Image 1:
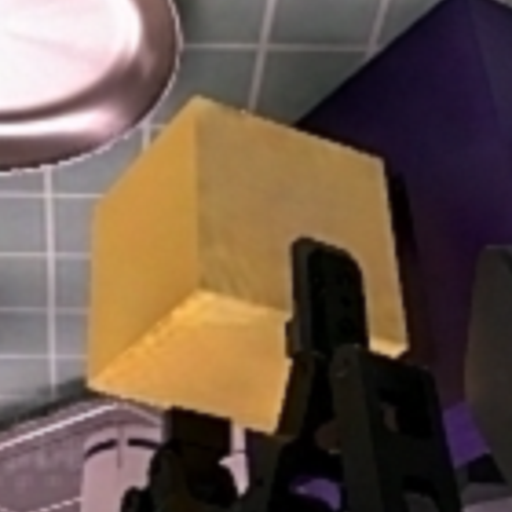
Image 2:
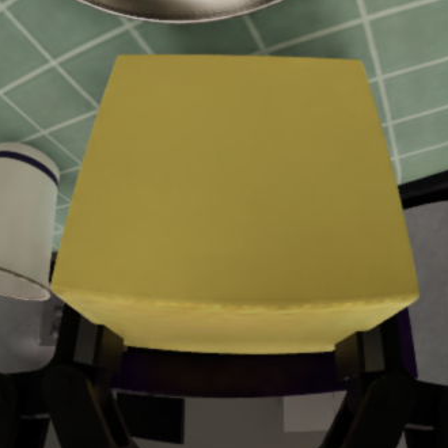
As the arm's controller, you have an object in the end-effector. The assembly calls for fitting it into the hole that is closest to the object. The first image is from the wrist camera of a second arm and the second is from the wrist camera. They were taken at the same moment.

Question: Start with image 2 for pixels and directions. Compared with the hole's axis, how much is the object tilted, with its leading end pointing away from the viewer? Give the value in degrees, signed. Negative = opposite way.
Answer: 0
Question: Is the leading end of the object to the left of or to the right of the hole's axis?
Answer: Right
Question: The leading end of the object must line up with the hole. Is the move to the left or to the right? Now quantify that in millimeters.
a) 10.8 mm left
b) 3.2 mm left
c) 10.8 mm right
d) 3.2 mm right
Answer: b
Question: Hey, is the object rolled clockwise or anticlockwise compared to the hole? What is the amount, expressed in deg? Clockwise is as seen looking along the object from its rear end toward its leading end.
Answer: 2 deg clockwise
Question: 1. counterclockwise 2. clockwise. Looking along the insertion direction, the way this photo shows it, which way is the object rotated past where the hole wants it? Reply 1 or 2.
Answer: 2
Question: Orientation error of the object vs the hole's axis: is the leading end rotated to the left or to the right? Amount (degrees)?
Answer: 4 deg right
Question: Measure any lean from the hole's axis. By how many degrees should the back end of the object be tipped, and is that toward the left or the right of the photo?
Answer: 4°, toward the right.
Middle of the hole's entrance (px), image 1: (343, 308)
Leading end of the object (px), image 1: (326, 298)
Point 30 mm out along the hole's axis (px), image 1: (271, 284)
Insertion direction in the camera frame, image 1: [0.85, 0.33, 0.41]
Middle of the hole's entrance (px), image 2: (220, 270)
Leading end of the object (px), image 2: (230, 263)
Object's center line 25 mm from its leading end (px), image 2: (232, 236)
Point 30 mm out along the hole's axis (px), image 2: (226, 241)
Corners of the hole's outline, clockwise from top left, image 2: (137, 189), (303, 196), (318, 354), (118, 350)
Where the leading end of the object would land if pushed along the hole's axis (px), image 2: (228, 271)
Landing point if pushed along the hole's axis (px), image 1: (349, 306)
